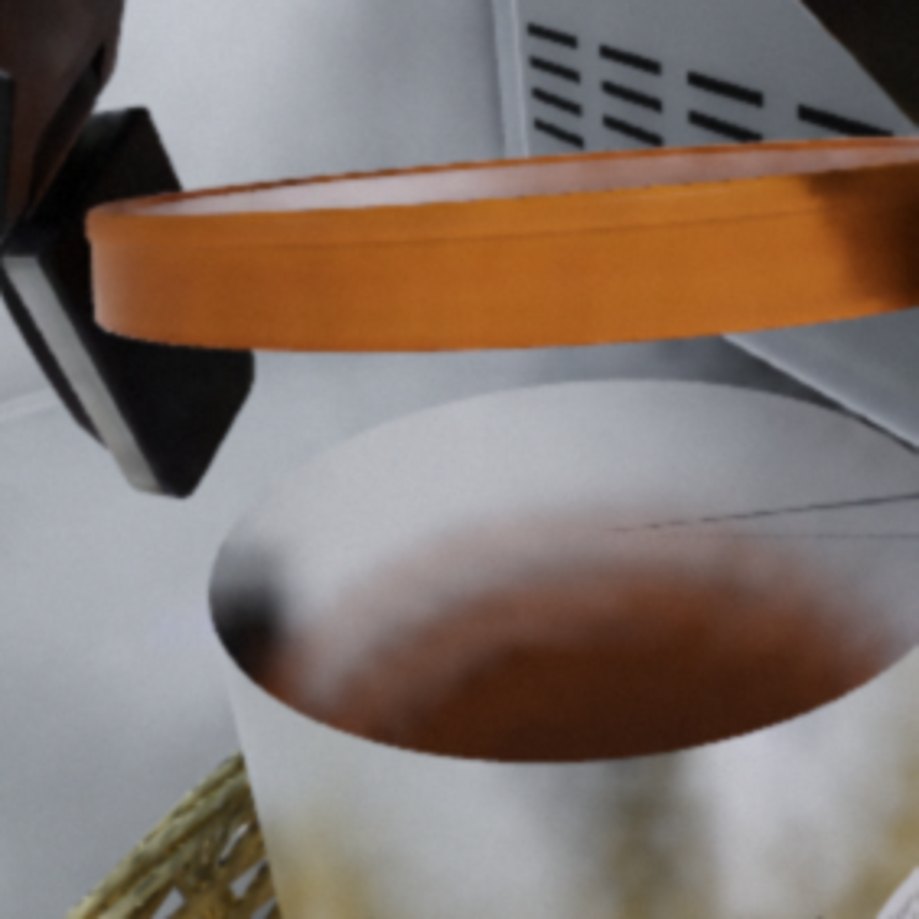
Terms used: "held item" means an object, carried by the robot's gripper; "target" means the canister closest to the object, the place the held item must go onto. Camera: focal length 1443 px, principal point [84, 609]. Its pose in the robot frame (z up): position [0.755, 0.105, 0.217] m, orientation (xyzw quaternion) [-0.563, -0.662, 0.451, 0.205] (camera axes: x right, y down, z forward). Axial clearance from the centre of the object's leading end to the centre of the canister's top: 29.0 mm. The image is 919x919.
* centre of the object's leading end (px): [511, 285]
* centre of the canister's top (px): [555, 536]
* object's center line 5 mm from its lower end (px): [511, 228]
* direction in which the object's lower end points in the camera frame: [0.08, 0.95, 0.31]
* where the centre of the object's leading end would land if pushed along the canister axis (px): [536, 554]
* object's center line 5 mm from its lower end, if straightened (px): [506, 232]
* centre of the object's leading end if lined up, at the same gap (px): [532, 269]
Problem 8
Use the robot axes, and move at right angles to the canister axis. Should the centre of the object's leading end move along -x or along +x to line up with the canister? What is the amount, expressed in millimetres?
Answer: 3.3 mm -x
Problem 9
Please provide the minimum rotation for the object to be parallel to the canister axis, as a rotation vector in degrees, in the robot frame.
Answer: [4, 16, 0]
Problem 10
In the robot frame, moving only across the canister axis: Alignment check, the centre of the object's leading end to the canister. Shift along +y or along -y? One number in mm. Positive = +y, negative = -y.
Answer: 1.7
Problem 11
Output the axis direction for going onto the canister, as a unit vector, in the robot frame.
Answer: [0.00, 0.00, -1.00]
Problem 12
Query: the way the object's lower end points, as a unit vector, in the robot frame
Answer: [0.27, -0.07, -0.96]
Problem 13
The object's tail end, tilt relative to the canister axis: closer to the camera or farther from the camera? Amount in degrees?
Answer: 15 deg farther
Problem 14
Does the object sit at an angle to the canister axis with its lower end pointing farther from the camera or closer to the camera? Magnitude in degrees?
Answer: 15 deg closer
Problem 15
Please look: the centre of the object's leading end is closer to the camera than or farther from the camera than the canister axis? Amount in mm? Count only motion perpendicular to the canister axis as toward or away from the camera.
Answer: 3.1 mm closer
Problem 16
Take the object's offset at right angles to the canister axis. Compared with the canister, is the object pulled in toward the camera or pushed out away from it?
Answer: Pulled in
